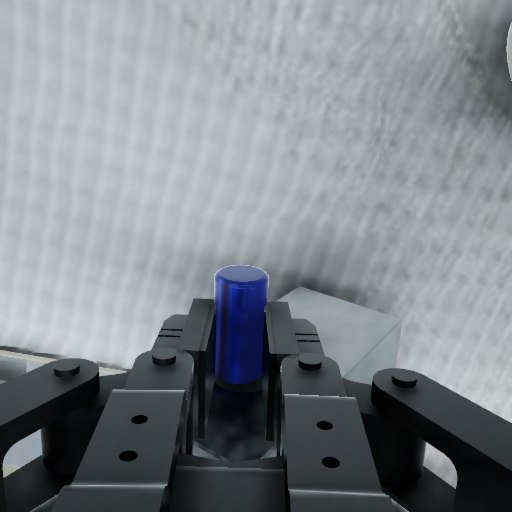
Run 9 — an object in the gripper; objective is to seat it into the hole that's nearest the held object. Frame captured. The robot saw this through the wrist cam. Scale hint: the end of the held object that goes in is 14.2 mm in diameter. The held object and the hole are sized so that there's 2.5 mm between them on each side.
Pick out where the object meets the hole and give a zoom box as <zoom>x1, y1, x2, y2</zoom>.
<zoom>170, 250, 340, 420</zoom>
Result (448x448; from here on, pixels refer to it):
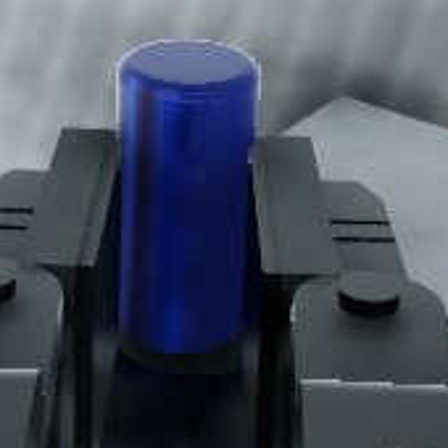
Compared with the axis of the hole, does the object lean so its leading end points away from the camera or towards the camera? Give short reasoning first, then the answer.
If it were straight, the object would be seen about 56° from end-on
It's seen about 58° from end-on
Its back end leans 58 - 56 = 2° away from the camera, so its leading end points towards the camera
Final answer: towards
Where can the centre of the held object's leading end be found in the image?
[179, 317]
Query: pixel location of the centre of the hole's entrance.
[194, 322]
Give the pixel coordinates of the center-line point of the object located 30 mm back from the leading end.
[189, 63]
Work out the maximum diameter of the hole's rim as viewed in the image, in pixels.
175 px
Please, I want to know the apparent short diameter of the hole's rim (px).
100 px
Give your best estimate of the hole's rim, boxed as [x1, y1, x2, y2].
[106, 274, 281, 375]
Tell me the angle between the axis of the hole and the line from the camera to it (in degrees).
56 degrees
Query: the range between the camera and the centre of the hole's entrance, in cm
16.4 cm
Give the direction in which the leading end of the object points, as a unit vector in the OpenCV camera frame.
[-0.04, 0.94, 0.34]
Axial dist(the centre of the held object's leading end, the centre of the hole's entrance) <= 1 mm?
yes
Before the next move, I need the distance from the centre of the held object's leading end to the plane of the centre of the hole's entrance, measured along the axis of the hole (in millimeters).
0.8 mm
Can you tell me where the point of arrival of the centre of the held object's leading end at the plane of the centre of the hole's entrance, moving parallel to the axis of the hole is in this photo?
[179, 323]
